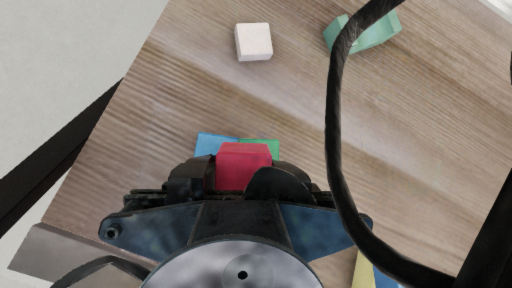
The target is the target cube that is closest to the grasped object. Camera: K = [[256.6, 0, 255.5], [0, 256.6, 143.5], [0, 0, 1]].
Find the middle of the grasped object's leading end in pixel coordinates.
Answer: [243, 165]

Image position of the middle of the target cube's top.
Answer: [258, 159]

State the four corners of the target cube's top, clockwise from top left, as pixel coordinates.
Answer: [237, 137], [279, 138], [279, 181], [237, 181]

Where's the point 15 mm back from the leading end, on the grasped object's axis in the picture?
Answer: [243, 172]

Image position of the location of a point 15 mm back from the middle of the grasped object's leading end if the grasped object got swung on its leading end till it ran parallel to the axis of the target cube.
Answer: [247, 165]

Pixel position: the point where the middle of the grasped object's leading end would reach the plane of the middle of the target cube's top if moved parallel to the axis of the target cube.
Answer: [241, 165]

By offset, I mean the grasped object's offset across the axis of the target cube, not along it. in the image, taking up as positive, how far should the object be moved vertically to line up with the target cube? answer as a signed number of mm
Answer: +4 mm

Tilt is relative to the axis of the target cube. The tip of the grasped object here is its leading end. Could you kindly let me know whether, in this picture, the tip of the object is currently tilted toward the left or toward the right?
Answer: The tip is tilted toward the right.

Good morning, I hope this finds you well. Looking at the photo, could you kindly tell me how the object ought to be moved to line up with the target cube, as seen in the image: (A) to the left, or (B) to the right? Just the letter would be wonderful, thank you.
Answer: B

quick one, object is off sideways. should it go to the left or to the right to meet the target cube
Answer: to the right

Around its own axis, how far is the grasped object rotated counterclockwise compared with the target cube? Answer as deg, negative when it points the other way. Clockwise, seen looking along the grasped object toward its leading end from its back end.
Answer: -2

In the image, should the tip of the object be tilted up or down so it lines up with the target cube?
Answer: down

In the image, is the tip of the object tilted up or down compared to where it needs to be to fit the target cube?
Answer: up
